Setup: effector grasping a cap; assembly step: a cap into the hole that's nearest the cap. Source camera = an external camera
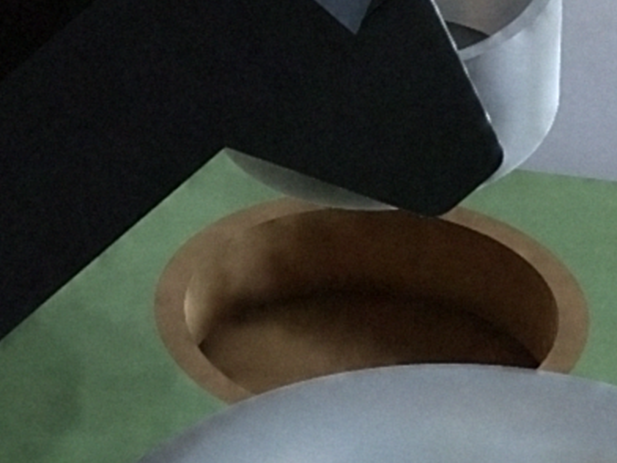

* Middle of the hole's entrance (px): (372,311)
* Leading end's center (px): (384,116)
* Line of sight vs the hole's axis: 54°
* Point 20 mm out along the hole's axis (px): (379,164)
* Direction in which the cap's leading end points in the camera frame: [0.02, 0.80, 0.60]
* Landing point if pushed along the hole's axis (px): (373,312)
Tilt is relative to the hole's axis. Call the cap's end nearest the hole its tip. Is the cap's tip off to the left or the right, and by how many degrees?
The right, 5°
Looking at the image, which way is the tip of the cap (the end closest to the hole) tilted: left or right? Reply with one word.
right
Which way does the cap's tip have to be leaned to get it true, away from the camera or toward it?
Toward
